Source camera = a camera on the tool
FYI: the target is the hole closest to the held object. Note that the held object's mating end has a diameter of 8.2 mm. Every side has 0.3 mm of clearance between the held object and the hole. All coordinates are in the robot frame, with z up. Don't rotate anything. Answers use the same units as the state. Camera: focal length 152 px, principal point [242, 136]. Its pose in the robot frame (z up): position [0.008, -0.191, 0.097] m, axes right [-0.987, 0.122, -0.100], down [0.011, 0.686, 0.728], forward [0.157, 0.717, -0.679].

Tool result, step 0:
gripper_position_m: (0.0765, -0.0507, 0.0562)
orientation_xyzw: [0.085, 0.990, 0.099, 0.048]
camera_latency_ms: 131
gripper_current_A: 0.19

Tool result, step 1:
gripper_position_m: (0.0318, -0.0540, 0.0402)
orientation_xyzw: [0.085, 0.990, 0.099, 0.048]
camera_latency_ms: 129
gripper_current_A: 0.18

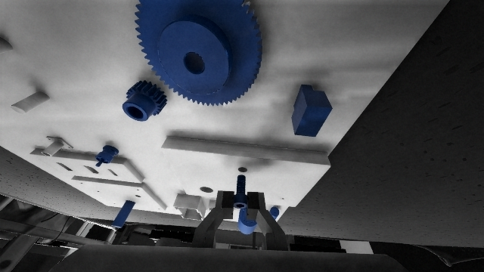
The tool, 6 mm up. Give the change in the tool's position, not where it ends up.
(0.0000, 0.0000, 0.0060)
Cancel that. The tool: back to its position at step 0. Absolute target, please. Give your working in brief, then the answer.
Now at (0.0318, -0.0540, 0.0402)
Move by (0.0447, 0.0033, 0.0160)
x: 0.0318 + 0.0447 = 0.0765
y: -0.0540 + 0.0033 = -0.0507
z: 0.0402 + 0.0160 = 0.0562
=> (0.0765, -0.0507, 0.0562)
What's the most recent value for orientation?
[0.085, 0.990, 0.099, 0.048]
